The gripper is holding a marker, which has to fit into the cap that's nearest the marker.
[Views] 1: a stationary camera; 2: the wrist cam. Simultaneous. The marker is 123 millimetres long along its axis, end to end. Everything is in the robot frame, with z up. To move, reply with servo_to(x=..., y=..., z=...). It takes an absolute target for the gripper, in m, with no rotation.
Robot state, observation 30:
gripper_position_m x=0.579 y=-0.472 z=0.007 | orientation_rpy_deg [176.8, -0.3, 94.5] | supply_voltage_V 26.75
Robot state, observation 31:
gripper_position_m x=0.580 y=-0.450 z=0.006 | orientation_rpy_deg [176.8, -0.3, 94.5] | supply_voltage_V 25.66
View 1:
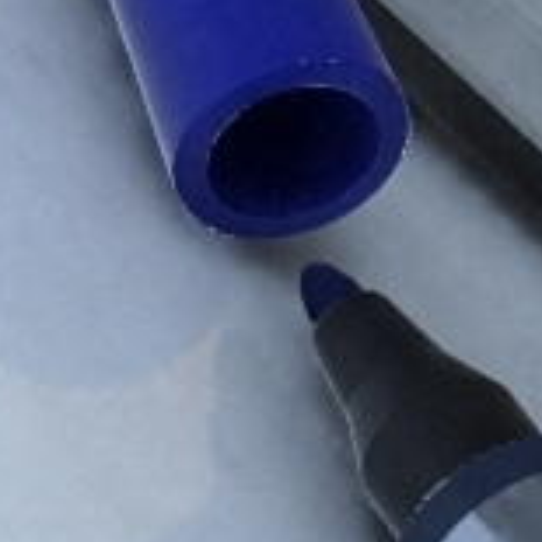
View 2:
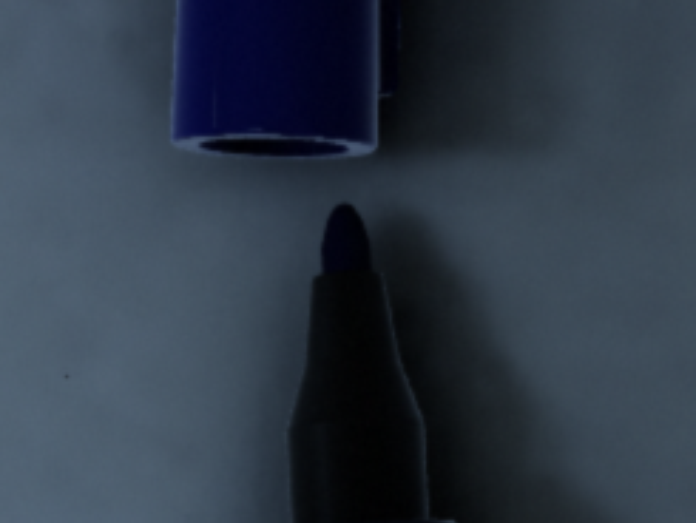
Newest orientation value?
[176.8, -0.3, 94.5]
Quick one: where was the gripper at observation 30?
x=0.579 y=-0.472 z=0.007
